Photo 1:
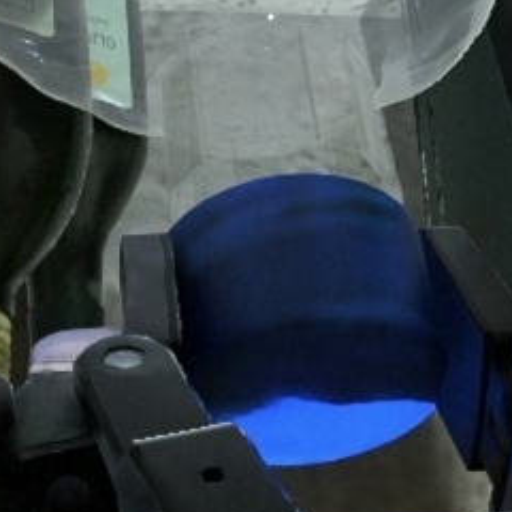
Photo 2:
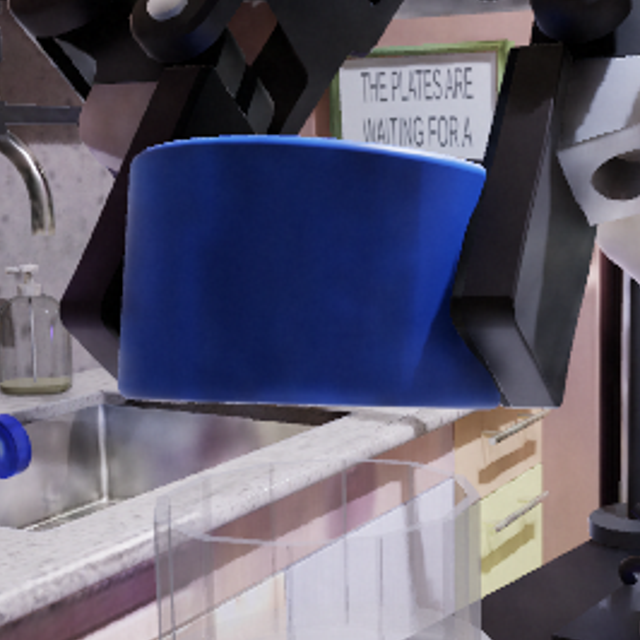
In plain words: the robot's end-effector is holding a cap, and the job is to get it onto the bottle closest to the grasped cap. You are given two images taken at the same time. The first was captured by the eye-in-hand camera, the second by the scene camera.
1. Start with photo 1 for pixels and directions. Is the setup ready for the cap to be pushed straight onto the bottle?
No. Swing the cap's back end 12° to the far side, pivoting on its leading end. Then guide it straight on.
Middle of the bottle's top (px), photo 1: [279, 198]
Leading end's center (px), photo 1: [287, 258]
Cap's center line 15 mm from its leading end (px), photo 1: [298, 337]
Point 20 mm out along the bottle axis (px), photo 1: [295, 311]
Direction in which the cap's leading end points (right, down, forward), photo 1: [-0.02, -0.76, 0.65]
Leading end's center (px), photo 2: [315, 404]
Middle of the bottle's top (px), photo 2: [319, 496]
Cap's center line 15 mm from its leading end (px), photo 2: [321, 272]
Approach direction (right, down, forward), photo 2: [-0.01, 0.99, 0.14]
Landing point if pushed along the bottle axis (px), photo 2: [317, 496]
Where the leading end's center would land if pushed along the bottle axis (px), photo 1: [278, 199]
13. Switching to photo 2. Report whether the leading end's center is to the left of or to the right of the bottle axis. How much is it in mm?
0.2 mm left
